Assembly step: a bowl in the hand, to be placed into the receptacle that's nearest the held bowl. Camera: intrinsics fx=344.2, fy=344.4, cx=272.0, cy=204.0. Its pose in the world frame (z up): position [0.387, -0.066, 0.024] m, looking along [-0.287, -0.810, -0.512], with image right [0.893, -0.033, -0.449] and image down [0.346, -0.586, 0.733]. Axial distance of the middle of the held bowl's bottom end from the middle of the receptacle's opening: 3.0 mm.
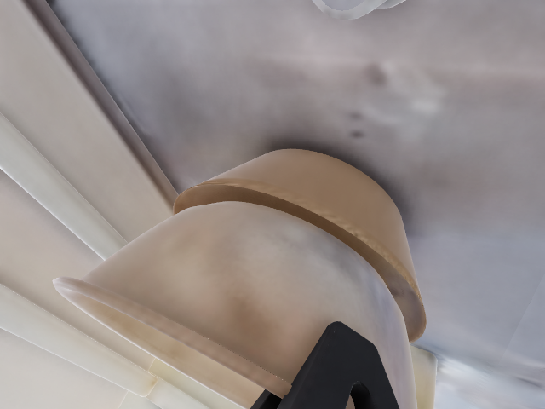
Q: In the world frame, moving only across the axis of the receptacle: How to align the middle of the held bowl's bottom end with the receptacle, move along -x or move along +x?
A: -x

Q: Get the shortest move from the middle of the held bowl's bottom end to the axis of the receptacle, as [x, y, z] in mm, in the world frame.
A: [-1.0, -12.8, 0.0]

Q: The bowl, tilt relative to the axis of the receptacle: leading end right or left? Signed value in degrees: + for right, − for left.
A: -1

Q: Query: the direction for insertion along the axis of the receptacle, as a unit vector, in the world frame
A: [0.00, 0.00, -1.00]

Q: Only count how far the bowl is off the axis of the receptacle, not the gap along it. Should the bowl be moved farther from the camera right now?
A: Yes

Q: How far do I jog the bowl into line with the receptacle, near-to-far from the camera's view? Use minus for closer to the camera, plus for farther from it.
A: +12.8 mm
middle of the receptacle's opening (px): (286, 275)
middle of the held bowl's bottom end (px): (286, 270)
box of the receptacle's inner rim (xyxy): [177, 184, 423, 342]
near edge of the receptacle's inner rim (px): (319, 213)
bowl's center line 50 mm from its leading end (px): (235, 374)
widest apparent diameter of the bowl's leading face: 219 px
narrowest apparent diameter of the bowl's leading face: 87 px
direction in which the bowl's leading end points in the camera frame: [0.43, -0.74, 0.52]
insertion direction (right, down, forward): [0.45, -0.73, 0.51]
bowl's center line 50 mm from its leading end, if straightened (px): (233, 372)
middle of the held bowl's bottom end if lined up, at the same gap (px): (284, 280)
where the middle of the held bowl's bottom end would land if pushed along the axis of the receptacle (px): (288, 265)
